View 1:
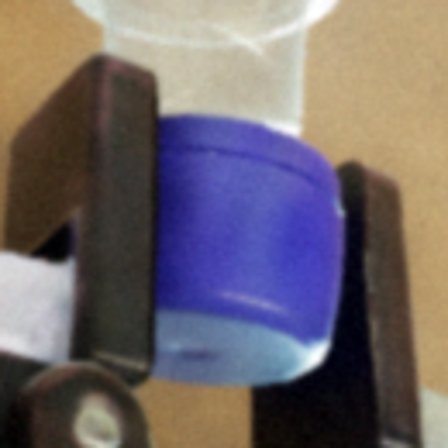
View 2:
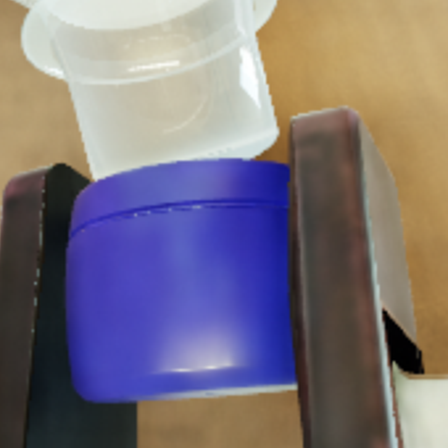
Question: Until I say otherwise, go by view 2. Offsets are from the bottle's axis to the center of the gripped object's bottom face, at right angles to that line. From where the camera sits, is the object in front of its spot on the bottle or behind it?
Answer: in front

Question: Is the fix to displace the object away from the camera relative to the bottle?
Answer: Yes

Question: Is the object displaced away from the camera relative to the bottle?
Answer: No

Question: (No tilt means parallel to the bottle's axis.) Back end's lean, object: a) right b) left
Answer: b
